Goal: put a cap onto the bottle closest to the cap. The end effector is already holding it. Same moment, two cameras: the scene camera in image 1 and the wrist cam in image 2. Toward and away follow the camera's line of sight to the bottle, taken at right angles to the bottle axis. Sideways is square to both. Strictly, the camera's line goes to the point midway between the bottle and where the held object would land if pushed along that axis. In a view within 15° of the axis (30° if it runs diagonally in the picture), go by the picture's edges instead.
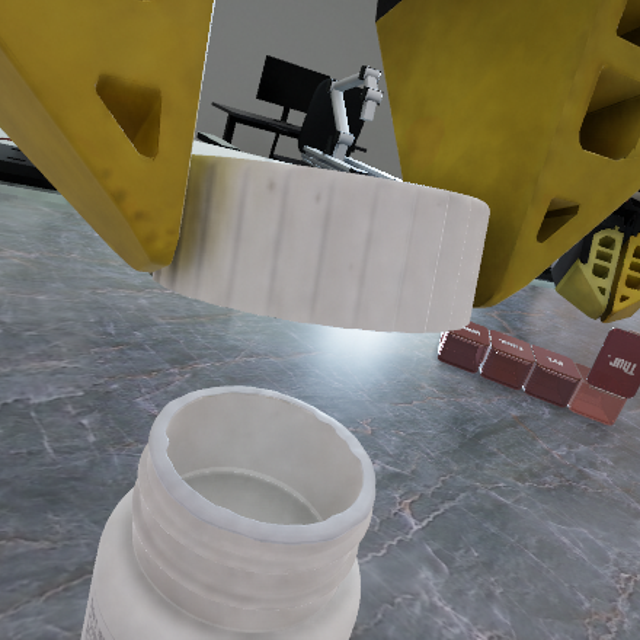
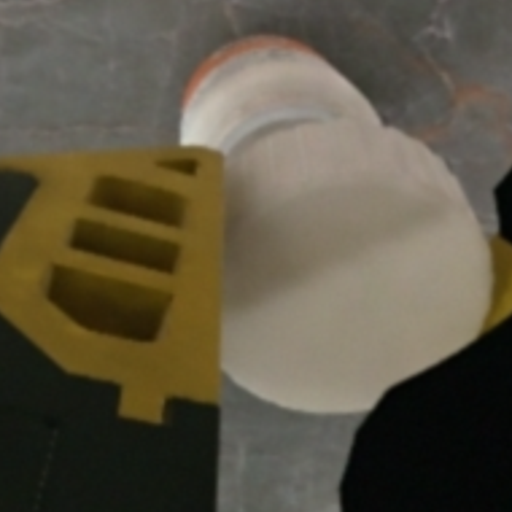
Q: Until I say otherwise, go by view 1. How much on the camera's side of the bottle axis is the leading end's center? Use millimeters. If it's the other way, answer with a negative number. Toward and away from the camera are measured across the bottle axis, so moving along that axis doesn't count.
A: 3
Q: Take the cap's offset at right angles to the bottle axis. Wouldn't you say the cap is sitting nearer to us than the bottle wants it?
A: Yes
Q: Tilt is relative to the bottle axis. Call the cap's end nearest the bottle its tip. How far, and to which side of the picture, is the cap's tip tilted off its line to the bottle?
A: 9° to the right
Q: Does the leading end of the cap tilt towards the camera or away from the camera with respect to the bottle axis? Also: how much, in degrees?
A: towards, 10°
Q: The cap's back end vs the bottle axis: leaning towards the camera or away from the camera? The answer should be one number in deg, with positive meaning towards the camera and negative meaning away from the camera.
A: -10
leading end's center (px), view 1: [309, 291]
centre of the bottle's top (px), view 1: [267, 447]
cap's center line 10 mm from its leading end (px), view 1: [320, 217]
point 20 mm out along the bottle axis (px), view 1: [303, 333]
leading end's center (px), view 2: [333, 246]
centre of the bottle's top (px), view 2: [298, 202]
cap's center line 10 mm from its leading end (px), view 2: [341, 283]
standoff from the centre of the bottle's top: 27 mm
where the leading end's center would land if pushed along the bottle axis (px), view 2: [311, 196]
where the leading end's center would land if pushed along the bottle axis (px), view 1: [258, 454]
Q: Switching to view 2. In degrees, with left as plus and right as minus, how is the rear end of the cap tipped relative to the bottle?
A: +6°
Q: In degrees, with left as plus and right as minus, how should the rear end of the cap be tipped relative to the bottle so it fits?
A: -6°
